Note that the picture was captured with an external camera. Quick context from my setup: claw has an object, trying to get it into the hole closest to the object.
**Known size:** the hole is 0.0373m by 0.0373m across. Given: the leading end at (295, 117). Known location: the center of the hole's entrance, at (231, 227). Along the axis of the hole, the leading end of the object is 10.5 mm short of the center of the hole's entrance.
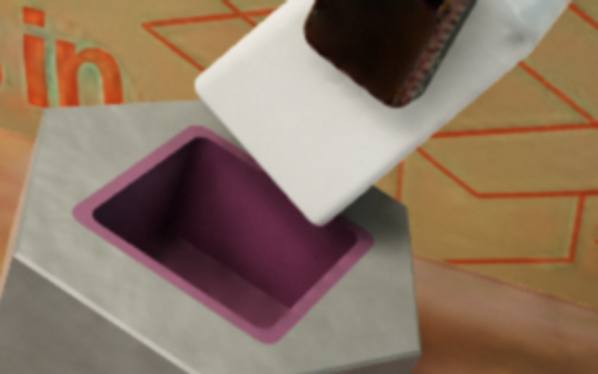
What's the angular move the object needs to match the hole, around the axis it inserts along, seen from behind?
4 degrees clockwise
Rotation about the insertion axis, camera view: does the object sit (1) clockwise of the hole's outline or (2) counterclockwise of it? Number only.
2
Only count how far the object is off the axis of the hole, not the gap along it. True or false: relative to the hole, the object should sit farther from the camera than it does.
False
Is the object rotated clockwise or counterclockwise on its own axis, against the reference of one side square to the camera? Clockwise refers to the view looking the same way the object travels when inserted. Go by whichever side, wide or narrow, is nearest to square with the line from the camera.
Counterclockwise
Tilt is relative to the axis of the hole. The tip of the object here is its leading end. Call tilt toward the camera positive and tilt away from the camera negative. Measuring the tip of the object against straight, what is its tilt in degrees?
-10°
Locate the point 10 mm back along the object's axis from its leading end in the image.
(328, 91)
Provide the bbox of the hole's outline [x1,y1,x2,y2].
[86, 133, 362, 333]
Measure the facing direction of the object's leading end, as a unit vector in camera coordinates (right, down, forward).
[-0.67, 0.40, 0.63]
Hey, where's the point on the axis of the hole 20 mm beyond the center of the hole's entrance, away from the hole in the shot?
(265, 141)
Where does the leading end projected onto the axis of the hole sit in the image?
(248, 183)
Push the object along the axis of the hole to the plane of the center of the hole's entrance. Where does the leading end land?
(278, 160)
